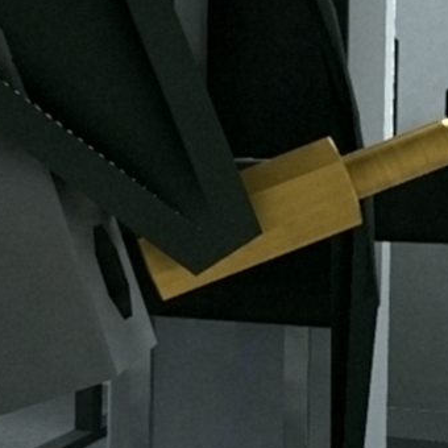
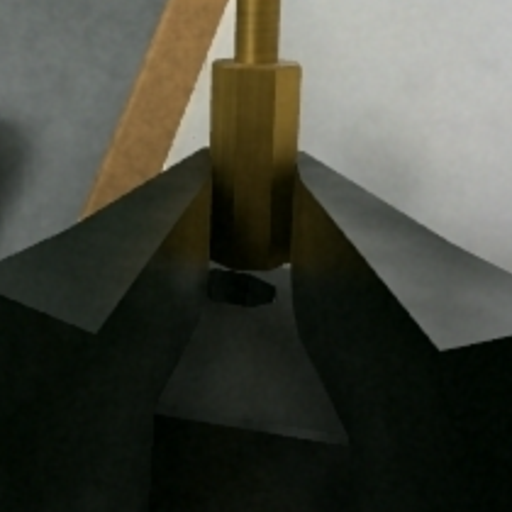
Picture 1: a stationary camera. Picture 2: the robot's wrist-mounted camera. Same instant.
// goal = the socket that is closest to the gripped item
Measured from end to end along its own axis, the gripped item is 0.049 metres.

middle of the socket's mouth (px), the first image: (113,271)
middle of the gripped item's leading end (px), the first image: (146,257)
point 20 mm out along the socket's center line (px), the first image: (254,223)
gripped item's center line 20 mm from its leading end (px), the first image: (287,202)
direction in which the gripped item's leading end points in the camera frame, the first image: [-0.93, 0.36, 0.00]
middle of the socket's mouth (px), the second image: (232,286)
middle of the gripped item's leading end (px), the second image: (249,255)
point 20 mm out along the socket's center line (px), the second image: (255,154)
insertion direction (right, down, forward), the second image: [-0.15, 0.97, 0.19]
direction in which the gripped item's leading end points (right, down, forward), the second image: [-0.02, 0.97, 0.23]
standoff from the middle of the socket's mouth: 5.2 mm
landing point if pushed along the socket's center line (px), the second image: (243,289)
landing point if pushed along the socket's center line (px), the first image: (109,269)

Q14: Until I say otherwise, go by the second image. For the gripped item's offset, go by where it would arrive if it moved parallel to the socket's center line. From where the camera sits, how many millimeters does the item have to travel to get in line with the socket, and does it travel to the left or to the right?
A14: 1.6 mm, to the left

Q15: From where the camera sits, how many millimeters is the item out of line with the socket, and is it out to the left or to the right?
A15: 1.6 mm, to the right

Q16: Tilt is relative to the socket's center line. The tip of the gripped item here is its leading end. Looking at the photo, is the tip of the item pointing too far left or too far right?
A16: It's pointing too far right.

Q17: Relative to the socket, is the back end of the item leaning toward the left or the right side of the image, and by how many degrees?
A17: Toward the left side, 7 degrees

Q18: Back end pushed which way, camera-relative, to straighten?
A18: Away from the camera.
